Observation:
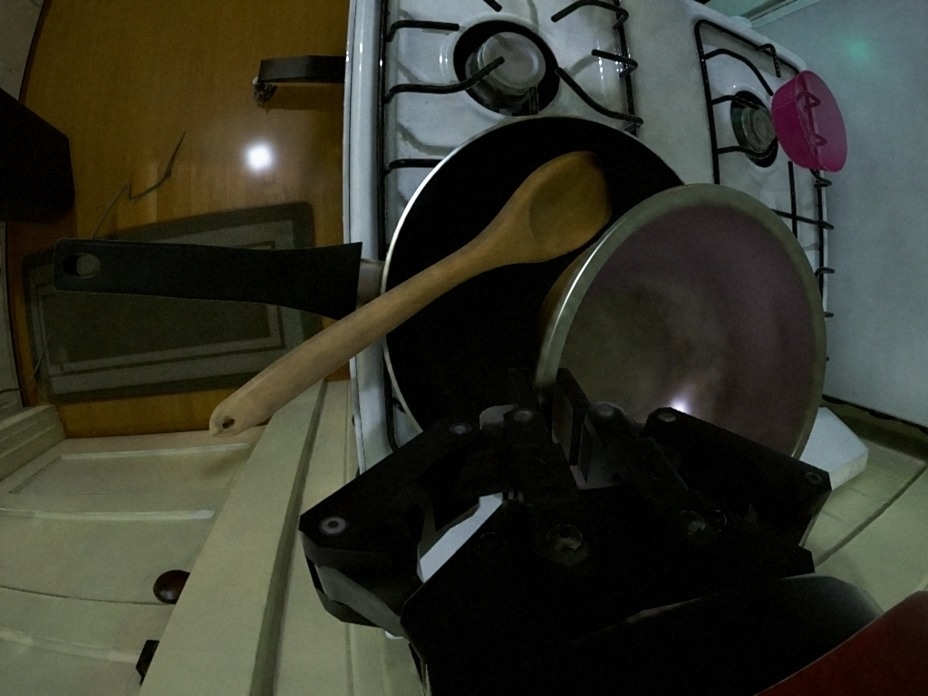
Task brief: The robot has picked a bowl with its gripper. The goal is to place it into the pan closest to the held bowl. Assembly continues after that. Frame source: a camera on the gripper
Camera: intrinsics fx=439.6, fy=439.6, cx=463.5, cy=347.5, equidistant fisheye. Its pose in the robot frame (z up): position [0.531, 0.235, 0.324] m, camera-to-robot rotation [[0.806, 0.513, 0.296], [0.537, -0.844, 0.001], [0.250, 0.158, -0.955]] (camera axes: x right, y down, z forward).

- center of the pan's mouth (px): (586, 311)

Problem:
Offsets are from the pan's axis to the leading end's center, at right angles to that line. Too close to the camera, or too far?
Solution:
Too far.

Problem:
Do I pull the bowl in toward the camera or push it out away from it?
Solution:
Pull it in toward the camera, 9.7 mm.

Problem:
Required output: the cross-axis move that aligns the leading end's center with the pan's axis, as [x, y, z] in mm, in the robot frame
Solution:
[-17.6, 19.1, 0.0]

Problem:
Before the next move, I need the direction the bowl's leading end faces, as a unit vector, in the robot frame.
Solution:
[0.05, 0.02, -1.00]
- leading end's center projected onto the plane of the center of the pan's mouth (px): (590, 349)

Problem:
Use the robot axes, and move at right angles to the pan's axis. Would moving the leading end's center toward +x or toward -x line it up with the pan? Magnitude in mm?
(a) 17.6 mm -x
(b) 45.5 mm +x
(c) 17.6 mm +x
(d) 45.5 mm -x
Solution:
a
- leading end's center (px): (618, 358)
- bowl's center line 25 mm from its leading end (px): (641, 365)
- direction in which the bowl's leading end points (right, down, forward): [-0.20, -0.15, 0.97]

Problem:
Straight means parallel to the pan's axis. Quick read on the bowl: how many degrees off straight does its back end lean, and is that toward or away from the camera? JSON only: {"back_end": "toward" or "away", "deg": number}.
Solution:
{"back_end": "toward", "deg": 3}
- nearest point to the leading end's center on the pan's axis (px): (614, 316)
